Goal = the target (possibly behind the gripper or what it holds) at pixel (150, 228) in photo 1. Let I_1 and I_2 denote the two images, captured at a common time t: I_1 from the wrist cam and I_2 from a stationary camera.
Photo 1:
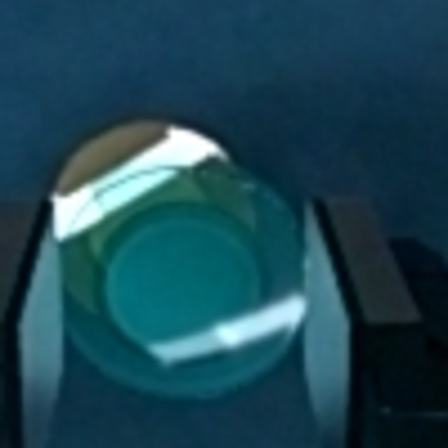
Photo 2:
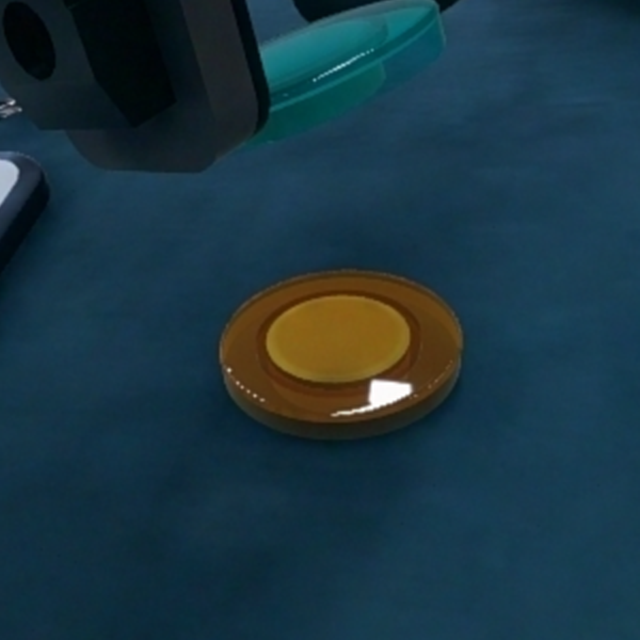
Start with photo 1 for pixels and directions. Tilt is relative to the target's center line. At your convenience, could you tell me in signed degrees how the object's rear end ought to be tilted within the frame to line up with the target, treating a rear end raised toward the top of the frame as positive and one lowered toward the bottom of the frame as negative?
+18°

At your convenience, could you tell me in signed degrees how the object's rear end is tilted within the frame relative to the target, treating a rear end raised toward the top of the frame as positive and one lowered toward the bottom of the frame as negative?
-18°

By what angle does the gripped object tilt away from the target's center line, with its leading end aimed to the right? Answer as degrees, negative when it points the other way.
-1

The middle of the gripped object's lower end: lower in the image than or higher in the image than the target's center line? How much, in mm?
0.2 mm higher
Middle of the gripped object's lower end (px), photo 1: (182, 266)
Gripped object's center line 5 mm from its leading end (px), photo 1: (182, 286)
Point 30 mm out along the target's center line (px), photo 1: (145, 264)
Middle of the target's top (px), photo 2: (335, 330)
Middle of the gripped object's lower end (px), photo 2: (298, 110)
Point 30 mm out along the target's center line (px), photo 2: (325, 109)
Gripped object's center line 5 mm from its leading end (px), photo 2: (283, 63)
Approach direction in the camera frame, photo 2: [0.20, 0.74, 0.64]
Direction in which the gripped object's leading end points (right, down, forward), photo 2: [0.40, 0.82, 0.42]
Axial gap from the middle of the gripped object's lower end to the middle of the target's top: 32.0 mm
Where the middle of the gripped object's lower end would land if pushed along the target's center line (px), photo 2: (314, 349)
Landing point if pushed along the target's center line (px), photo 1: (181, 227)

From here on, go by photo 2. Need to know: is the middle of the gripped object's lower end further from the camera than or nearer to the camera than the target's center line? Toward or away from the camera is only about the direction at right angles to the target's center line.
Nearer

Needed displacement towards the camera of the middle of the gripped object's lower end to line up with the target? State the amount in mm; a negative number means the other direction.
-3.6
